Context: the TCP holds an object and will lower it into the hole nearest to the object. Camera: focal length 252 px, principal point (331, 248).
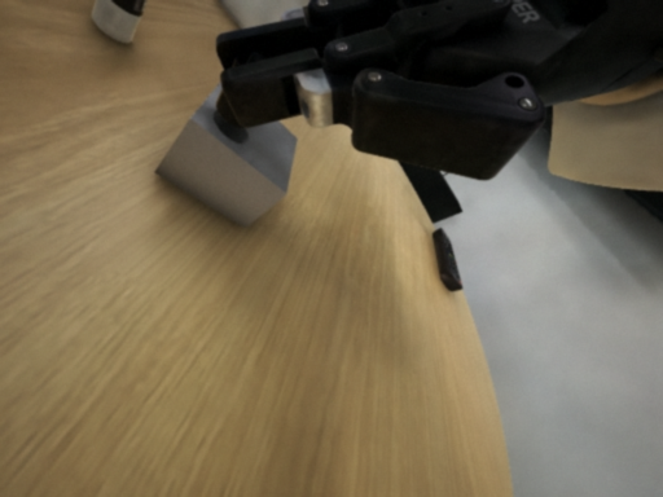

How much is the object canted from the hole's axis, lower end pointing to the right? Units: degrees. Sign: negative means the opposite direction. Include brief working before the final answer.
Lower end at (233, 114)
10 mm back along its center line: (243, 97)
If it were straight, that would be at (245, 99)
The difference has a component of 2.6 px to the left
At about 2.7 px/mm, that's 2.6 / 2.7 = 1.0 mm
Its top leans asin(1.0 / 10) = 6° that way, so its lower end points to the right
So: 6
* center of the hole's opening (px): (232, 127)
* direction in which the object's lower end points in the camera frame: [-0.68, 0.43, 0.60]
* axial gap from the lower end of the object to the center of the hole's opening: 7.3 mm
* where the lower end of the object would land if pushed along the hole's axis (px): (224, 125)
